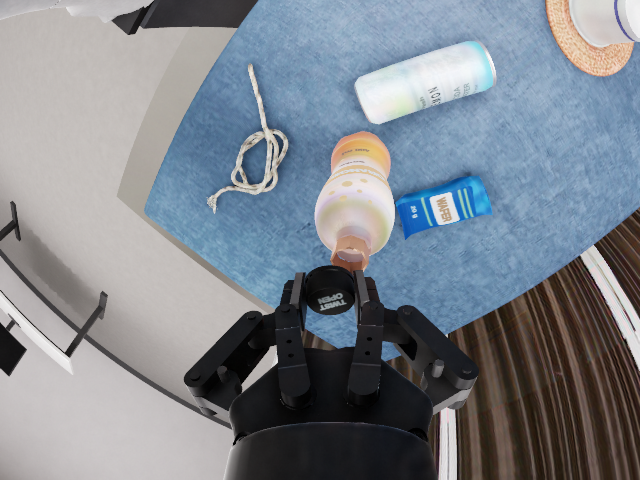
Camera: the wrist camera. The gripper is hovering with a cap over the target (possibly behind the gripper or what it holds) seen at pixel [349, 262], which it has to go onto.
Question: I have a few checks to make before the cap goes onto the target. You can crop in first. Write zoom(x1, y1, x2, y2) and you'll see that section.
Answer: zoom(270, 200, 390, 320)
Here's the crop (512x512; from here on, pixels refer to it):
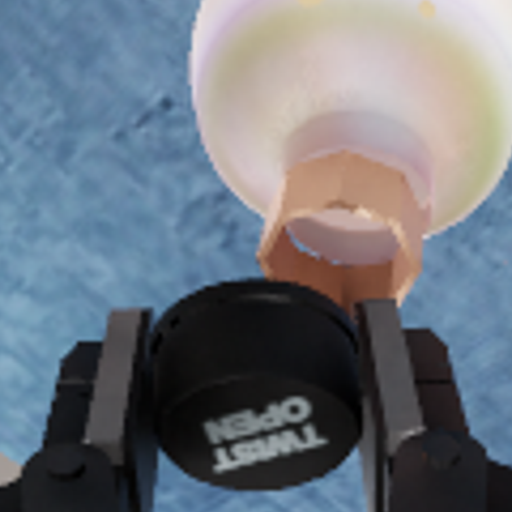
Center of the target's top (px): (338, 265)
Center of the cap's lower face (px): (254, 349)
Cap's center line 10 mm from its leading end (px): (255, 400)
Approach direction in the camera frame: [0.18, -0.59, 0.79]
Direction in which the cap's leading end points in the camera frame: [0.00, -0.67, 0.74]
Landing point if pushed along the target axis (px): (271, 270)
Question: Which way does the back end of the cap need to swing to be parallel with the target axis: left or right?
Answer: Left
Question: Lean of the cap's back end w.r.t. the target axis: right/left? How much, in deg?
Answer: 11° right
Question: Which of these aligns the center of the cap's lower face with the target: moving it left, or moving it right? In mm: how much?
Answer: 11 mm right
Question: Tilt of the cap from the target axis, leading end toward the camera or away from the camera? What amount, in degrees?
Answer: 4° toward
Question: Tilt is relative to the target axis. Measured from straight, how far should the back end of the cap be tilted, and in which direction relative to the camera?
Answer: 4°, toward the camera
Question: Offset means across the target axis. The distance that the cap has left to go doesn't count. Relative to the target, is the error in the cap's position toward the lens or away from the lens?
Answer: Away from the lens
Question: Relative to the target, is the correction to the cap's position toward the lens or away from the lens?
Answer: Toward the lens
